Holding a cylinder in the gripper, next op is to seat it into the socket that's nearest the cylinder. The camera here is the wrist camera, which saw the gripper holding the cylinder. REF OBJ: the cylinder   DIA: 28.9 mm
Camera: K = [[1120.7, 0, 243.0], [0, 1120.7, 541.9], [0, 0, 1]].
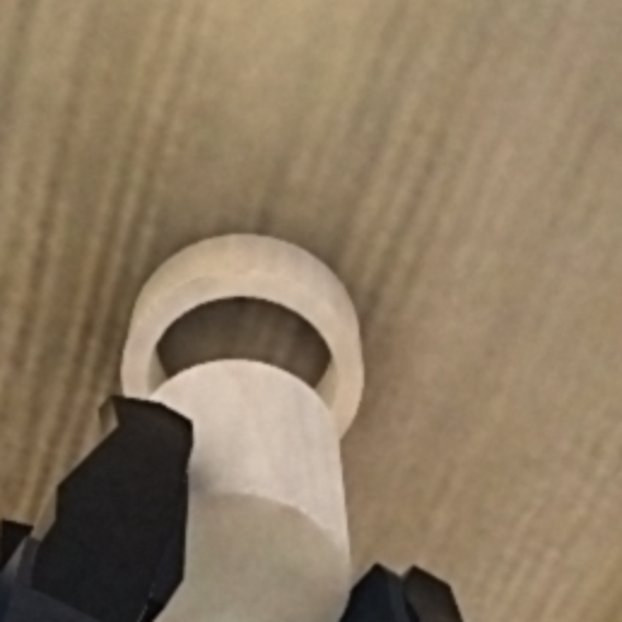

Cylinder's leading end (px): [235, 450]
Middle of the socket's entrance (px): [241, 384]
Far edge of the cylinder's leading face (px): [231, 532]
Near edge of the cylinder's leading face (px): [240, 358]
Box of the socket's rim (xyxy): [147, 297, 336, 462]
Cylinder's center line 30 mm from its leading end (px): [230, 587]
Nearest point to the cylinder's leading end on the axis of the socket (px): [235, 503]
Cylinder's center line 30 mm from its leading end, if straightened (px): [227, 590]
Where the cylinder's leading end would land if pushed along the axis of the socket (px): [242, 335]
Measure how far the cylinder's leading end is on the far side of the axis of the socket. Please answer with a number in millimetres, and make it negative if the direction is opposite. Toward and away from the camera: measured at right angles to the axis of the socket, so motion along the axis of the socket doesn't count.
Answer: -9
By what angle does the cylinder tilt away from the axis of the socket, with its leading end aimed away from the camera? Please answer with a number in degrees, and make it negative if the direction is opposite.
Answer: 1
